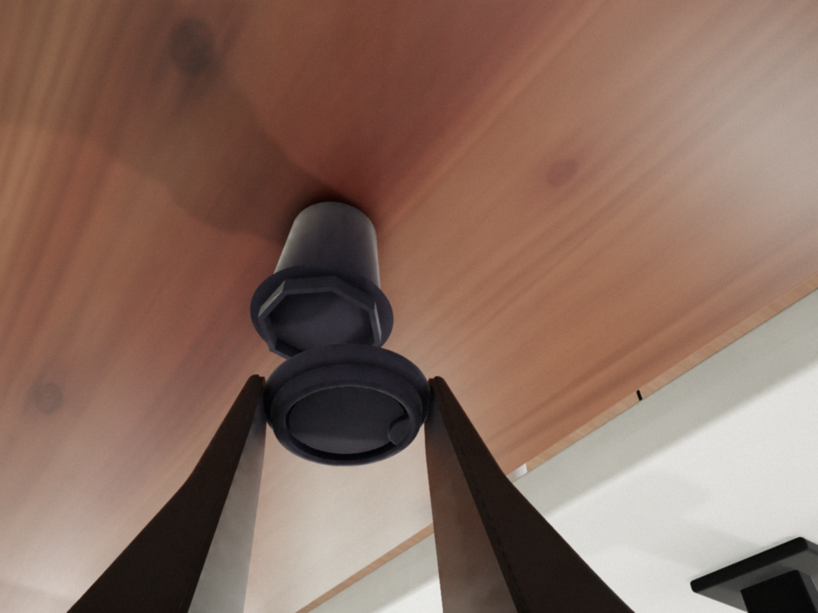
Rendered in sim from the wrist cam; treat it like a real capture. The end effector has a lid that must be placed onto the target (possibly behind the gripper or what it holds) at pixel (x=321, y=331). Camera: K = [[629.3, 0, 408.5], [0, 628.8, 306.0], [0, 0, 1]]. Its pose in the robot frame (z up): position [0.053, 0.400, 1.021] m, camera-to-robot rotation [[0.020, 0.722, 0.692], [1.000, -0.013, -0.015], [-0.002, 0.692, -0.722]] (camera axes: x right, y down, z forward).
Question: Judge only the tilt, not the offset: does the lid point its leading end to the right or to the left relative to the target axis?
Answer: left
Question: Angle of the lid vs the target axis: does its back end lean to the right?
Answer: yes
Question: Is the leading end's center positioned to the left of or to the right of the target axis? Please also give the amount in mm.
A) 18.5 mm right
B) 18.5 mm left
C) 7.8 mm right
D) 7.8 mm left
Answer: C
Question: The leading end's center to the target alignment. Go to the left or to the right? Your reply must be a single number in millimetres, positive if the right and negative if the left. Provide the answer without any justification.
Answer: -7.8
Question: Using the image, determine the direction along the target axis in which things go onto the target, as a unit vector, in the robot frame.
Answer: [0.00, 0.00, -1.00]
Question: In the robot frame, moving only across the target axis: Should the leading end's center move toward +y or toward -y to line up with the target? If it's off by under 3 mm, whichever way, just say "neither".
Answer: -y
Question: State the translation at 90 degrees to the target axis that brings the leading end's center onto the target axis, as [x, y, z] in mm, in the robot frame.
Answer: [2.1, -8.3, 0.0]
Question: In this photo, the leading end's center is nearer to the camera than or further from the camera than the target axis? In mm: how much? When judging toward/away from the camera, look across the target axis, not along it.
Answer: 3.5 mm nearer
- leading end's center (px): (347, 399)
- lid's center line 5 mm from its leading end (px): (347, 418)
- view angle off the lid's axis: 52 degrees
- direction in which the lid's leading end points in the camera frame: [-0.07, -0.69, 0.72]
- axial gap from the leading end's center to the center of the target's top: 22.7 mm
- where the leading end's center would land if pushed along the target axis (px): (354, 324)
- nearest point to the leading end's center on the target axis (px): (310, 405)
